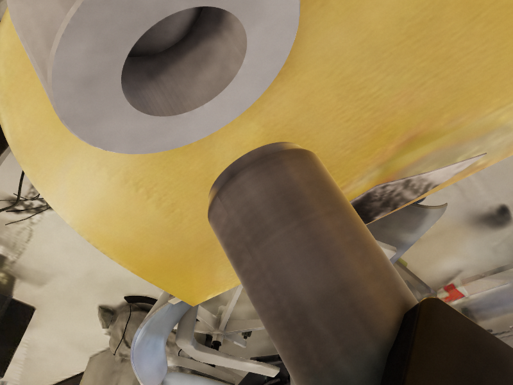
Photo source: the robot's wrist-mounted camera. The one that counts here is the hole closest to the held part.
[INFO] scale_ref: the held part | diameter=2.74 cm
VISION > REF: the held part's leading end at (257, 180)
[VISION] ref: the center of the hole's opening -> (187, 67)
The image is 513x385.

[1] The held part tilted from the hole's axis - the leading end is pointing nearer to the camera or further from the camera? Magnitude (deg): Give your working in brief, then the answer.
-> If it were straight, the held part would be seen about 66° from end-on
It's seen about 61° from end-on
Its rear end leans 66 - 61 = 5° nearer to the camera, so its leading end points further from the camera
Answer: 5° further

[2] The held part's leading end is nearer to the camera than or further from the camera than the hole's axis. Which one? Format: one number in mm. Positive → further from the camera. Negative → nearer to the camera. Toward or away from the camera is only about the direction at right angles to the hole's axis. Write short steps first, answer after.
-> Leading end at (257, 180), hole at (187, 67)
Gap along the axis ≈ 32.8 mm
Pushed straight in, it lands at (190, 72)
Its miss has a component of 6.2 px further from the camera
Scale that way ≈ 2.84 px/mm
Offset = 6.2 / 2.84 = 2.2 mm
Answer: +2.2

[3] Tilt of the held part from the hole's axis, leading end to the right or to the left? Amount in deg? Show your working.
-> Leading end at (257, 180)
30 mm back along its center line: (327, 296)
If it were straight, that would be at (330, 297)
The difference has a component of 1.1 px to the left
At about 5.05 px/mm, that's 1.1 / 5.05 = 0.2 mm
Its rear end leans asin(0.2 / 30) = 0° that way
Answer: 0°

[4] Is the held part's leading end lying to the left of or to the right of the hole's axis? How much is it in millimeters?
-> 0.1 mm right

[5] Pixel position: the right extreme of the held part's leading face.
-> (306, 150)

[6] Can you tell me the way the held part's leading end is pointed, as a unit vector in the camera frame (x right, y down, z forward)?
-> [-0.47, -0.81, 0.37]

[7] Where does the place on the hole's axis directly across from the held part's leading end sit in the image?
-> (255, 177)
